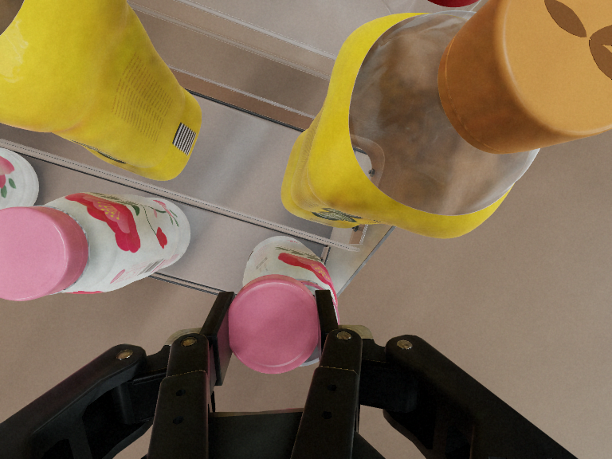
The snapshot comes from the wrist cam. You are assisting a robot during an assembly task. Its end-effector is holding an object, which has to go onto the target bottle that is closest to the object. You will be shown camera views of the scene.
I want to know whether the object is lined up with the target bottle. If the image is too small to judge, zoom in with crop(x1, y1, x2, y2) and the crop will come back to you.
crop(160, 240, 370, 450)
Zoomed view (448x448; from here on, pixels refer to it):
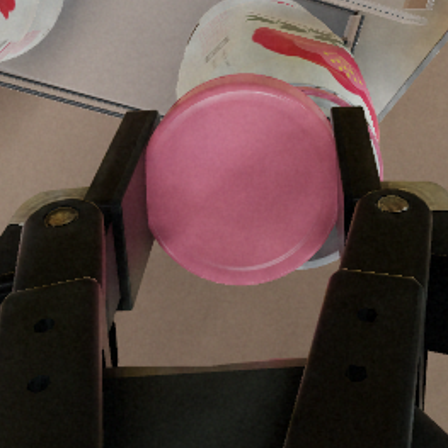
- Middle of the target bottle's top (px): [302, 191]
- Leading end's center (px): [245, 169]
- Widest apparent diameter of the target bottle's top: 163 px
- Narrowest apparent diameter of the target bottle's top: 155 px
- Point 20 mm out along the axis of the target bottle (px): [314, 225]
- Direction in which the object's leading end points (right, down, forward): [-0.03, -0.01, 1.00]
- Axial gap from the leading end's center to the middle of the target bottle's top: 3.8 mm
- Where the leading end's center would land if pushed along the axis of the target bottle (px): [244, 164]
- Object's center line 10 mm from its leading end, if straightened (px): [247, 184]

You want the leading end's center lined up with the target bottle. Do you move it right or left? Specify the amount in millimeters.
10.6 mm right

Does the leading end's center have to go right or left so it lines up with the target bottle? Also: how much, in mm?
10.6 mm right

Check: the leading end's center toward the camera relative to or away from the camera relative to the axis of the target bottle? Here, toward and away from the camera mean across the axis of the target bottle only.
Toward

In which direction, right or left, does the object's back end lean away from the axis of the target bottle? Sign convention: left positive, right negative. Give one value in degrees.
5

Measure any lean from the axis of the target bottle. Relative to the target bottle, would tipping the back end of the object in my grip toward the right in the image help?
Yes
